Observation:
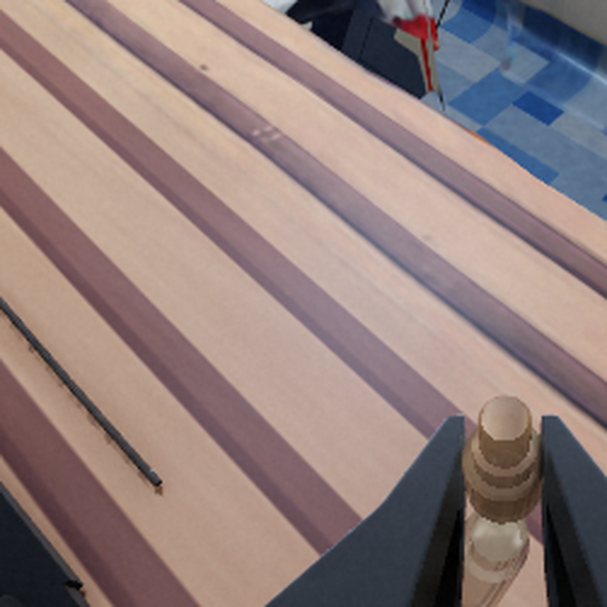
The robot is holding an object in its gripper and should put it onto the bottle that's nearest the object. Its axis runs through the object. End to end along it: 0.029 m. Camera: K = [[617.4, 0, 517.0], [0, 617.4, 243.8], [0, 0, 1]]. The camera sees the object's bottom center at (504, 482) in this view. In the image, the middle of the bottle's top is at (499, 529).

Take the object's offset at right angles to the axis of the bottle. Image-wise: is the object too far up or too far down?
Too far up
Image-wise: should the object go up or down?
Down
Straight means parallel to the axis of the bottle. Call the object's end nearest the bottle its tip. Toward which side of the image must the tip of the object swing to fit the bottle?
Left
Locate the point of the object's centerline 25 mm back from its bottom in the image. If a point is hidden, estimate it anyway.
(504, 429)
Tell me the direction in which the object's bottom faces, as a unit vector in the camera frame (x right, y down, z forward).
[-0.02, 0.62, 0.78]
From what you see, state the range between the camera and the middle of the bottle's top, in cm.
12.4 cm
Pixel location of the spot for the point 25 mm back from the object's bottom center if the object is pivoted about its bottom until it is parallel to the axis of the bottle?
(519, 433)
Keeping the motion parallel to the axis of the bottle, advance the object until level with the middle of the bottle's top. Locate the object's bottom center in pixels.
(501, 491)
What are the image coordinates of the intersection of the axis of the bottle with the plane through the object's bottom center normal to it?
(502, 522)
